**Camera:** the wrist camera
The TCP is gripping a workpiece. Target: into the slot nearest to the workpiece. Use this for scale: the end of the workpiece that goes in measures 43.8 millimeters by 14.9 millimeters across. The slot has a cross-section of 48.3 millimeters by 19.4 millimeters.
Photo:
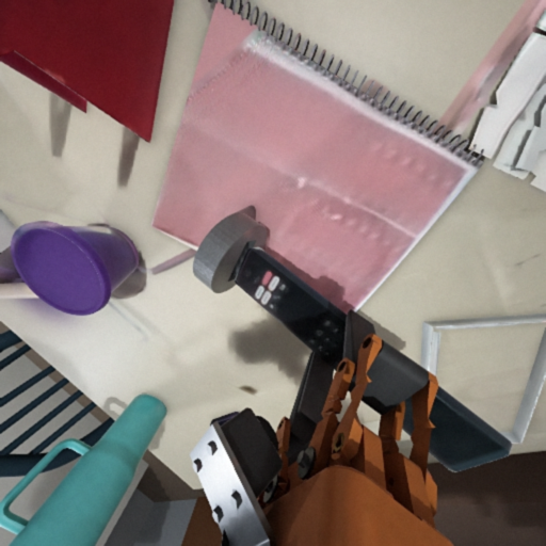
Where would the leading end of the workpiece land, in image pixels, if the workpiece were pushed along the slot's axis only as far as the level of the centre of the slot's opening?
(241, 261)

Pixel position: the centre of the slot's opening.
(241, 261)

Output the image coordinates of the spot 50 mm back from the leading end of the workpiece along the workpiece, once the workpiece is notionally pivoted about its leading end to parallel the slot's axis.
(285, 294)

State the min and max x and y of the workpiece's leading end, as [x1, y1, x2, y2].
[234, 246, 254, 280]

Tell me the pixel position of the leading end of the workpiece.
(244, 263)

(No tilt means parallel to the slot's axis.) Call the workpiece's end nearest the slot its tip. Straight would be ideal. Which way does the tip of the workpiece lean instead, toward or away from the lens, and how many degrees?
Away from the lens, 3°

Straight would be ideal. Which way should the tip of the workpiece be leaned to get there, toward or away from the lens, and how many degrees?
Toward the lens, 3°

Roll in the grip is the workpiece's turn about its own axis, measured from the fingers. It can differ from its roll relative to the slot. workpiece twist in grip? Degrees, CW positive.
-6°

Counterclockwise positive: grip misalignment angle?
+6°

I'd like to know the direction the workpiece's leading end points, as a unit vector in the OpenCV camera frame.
[-0.75, -0.60, 0.27]

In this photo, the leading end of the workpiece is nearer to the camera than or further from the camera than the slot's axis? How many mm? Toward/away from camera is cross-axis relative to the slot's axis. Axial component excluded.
Hard to tell from this view: probably between 3 mm nearer and 9 mm further. I'd look again from closer, or from another side.

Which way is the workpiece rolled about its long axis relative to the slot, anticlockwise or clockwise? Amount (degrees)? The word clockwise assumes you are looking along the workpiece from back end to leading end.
Anticlockwise, 7°

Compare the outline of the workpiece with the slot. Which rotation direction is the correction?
Clockwise

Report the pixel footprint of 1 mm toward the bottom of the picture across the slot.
1.0

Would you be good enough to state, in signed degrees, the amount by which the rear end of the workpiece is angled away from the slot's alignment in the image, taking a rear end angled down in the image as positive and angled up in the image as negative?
+2°

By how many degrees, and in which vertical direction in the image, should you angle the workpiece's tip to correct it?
2° down

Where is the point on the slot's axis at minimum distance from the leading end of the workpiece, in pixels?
(244, 263)
